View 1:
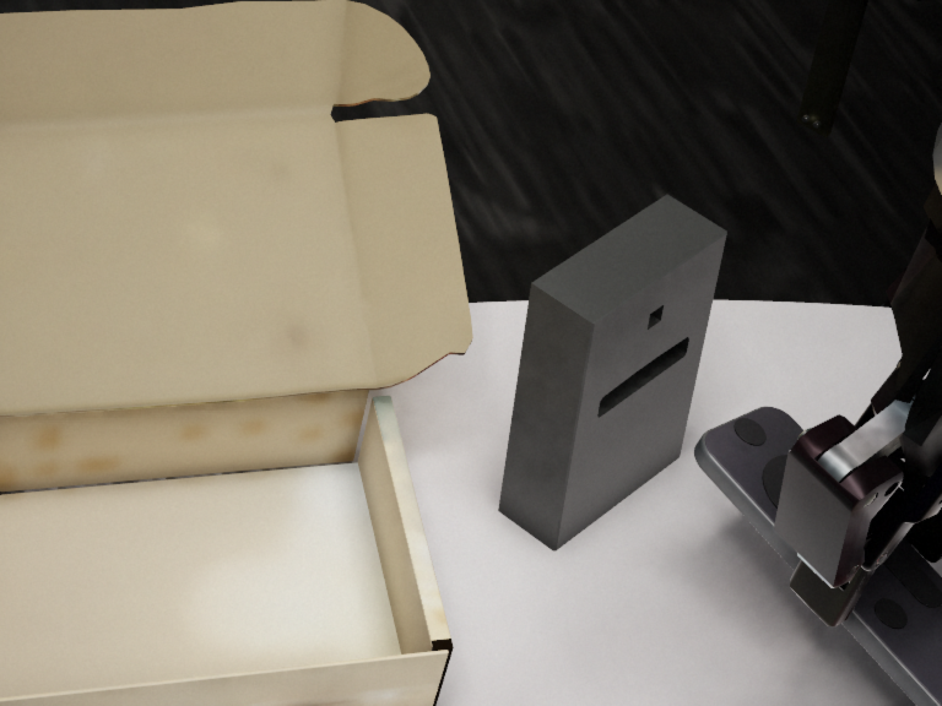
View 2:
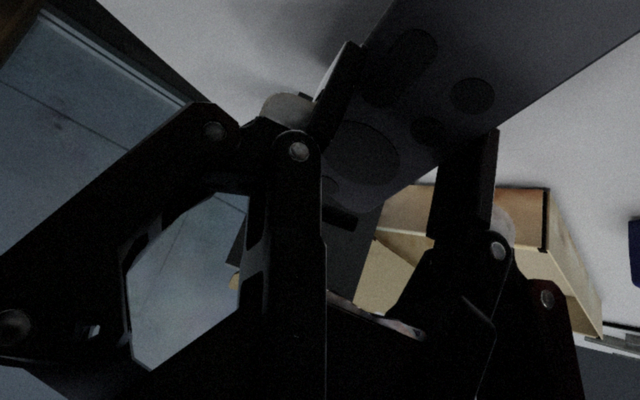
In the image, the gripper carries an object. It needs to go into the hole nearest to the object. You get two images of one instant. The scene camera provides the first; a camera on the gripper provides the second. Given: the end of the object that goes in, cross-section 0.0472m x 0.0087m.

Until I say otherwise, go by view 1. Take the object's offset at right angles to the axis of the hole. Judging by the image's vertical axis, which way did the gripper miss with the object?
Up

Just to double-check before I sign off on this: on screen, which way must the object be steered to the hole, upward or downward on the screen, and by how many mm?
Downward, 2.5 mm

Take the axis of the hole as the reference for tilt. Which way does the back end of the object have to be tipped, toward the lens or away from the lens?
Toward the lens

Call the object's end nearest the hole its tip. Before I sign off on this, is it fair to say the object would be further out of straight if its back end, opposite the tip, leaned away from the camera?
Yes

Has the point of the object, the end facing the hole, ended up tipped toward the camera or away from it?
Toward the camera

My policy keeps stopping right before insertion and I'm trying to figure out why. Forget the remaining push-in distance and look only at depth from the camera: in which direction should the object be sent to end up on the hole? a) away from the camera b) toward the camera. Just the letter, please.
b

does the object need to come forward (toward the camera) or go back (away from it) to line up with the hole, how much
forward, 6.5 mm

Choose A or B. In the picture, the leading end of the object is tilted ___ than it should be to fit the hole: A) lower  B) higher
B

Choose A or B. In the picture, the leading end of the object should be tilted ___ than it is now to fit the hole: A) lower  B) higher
A
